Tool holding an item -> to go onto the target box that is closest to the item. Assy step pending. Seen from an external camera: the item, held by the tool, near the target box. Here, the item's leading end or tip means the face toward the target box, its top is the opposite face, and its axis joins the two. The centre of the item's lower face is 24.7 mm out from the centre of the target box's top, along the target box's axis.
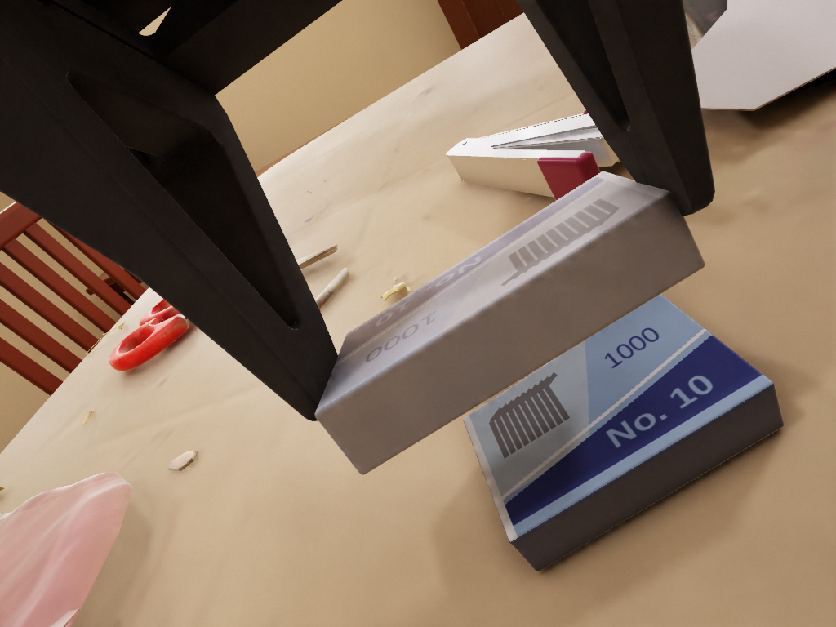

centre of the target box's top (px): (591, 401)
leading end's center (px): (515, 334)
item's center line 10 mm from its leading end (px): (487, 288)
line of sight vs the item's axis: 66°
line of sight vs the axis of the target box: 41°
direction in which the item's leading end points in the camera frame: [0.53, 0.80, 0.27]
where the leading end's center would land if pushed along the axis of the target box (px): (565, 414)

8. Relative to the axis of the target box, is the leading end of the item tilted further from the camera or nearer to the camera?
nearer

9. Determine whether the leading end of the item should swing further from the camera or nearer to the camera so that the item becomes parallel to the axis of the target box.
further

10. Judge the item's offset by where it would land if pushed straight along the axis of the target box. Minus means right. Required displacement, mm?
-5.9 mm

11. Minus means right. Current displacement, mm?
5.9 mm

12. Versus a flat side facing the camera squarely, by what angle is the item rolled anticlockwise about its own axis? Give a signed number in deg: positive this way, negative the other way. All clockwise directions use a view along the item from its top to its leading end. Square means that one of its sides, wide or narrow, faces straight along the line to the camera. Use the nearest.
4

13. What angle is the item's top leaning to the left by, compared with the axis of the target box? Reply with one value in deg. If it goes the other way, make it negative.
0
